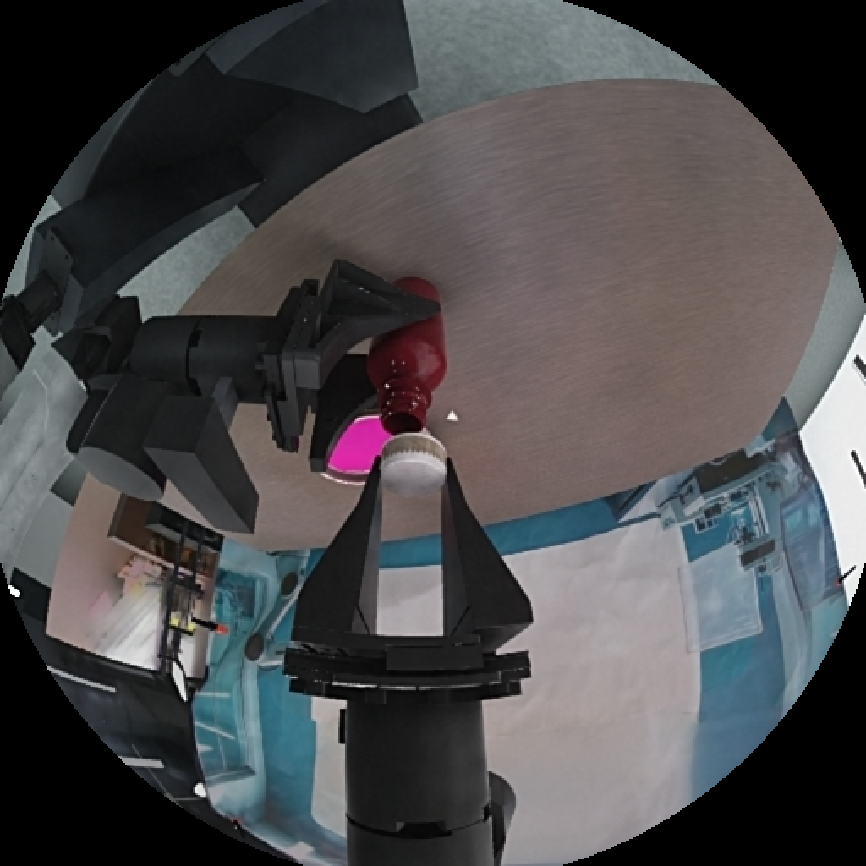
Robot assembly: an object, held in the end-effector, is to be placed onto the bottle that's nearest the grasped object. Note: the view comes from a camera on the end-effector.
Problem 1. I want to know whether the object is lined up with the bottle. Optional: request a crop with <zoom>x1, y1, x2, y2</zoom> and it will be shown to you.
<zoom>290, 330, 490, 530</zoom>
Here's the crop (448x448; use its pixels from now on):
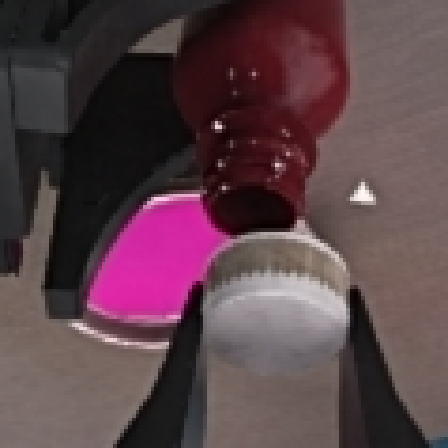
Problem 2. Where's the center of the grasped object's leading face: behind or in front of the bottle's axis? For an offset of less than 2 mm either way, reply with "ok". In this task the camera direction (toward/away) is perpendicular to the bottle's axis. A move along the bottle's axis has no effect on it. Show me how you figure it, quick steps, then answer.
Leading end at (276, 279), bottle at (252, 214)
Gap along the axis ≈ 28.5 mm
Pushed straight on, it lands at (279, 176)
Its miss has a component of 38.9 px toward the viewer
Scale that way ≈ 2.65 px/mm
Offset = 38.9 / 2.65 = 14.7 mm
Answer: In front
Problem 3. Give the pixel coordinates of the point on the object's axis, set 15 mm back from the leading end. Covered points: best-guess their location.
(273, 339)
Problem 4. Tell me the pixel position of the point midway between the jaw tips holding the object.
(280, 303)
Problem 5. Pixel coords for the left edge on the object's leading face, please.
(204, 275)
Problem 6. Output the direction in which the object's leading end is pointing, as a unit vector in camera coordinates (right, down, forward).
[-0.01, -0.74, 0.68]
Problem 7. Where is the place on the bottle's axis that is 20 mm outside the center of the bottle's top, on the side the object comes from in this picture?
(248, 281)
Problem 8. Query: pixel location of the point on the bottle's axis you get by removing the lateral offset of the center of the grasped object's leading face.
(246, 313)
